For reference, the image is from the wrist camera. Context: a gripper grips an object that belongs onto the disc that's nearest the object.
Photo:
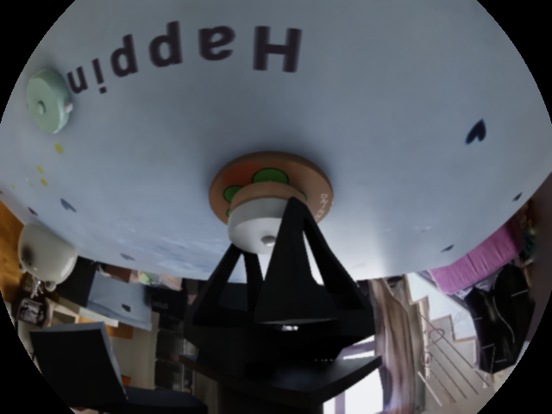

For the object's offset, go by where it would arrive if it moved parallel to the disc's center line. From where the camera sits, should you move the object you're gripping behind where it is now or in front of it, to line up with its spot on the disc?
Behind
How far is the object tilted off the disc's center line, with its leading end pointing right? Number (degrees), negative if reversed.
-1
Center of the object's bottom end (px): (269, 220)
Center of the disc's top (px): (268, 221)
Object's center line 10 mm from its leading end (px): (269, 232)
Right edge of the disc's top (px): (307, 221)
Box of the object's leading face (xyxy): [231, 196, 306, 238]
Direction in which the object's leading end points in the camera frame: [-0.03, -0.80, 0.59]
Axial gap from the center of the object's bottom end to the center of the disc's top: 1 mm
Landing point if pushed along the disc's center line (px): (269, 219)
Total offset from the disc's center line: 2 mm
